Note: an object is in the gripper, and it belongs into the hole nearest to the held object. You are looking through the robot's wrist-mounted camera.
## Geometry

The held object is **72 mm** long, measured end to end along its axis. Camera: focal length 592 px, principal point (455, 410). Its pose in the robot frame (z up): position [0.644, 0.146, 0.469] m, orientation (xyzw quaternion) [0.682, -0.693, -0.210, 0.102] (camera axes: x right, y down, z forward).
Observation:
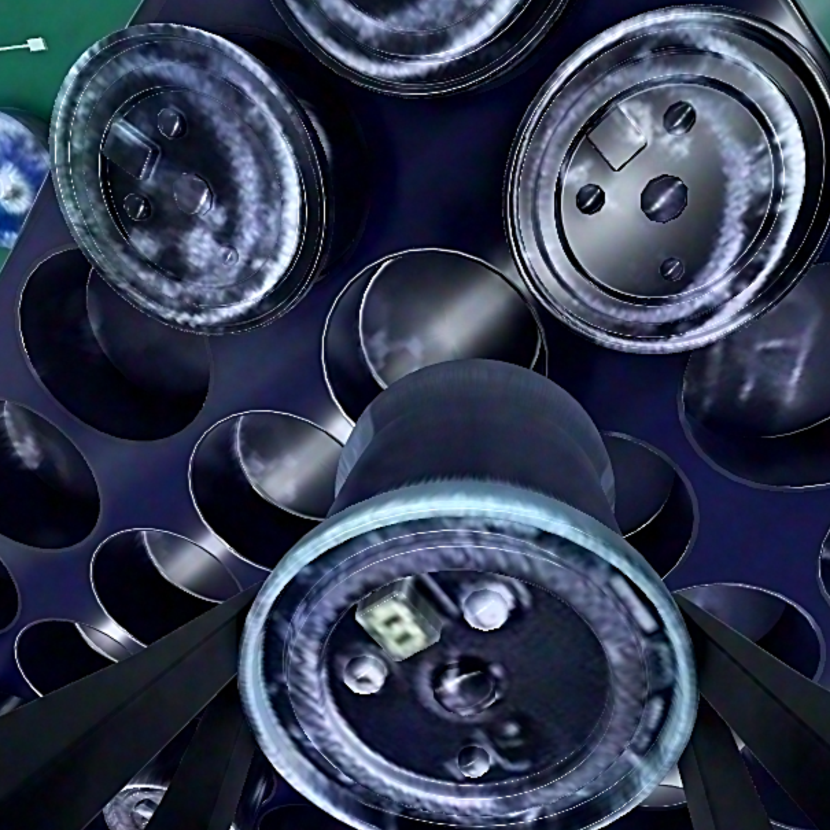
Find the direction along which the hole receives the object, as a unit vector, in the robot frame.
[0.00, 0.00, -1.00]
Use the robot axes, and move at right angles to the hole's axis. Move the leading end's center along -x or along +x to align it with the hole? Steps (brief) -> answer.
Move right ≈ -23.0 mm, along [-0.34, -0.94, 0.00]
Move farther from the camera ≈ -9.3 mm, along [-0.94, 0.34, 0.00]
x: -23.0 × -0.34 + -9.3 × -0.94 = 16.6 mm
=> +x
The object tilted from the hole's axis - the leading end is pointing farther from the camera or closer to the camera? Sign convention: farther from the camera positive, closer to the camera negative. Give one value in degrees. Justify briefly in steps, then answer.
Leading end at (474, 483)
50 mm back along its center line: (468, 608)
If it were straight, that would be at (444, 622)
The difference has a component of 19.5 px closer to the camera
At about 3.87 px/mm, that's 19.5 / 3.87 = 5.0 mm
Its tail end leans asin(5.0 / 50) = 6° that way, so its leading end points farther from the camera
=> 6
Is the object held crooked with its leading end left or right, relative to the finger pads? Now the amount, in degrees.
1 degree right
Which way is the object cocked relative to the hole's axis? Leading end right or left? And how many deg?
4 degrees left
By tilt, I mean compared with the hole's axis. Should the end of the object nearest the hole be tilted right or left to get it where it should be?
right
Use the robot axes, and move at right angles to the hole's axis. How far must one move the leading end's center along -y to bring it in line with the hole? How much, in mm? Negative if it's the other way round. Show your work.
Move right ≈ -23.0 mm, along [-0.34, -0.94, 0.00]
Move farther from the camera ≈ -9.3 mm, along [-0.94, 0.34, 0.00]
y: -23.0 × -0.94 + -9.3 × 0.34 = 18.5 mm
=> -18.5
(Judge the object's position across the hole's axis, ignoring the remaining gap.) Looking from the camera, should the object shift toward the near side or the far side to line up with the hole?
Near side
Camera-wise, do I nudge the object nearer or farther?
nearer
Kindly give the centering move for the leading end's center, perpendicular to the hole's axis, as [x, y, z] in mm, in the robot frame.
[16.6, 18.4, 0.0]
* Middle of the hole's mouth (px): (432, 366)
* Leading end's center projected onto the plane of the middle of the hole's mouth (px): (489, 412)
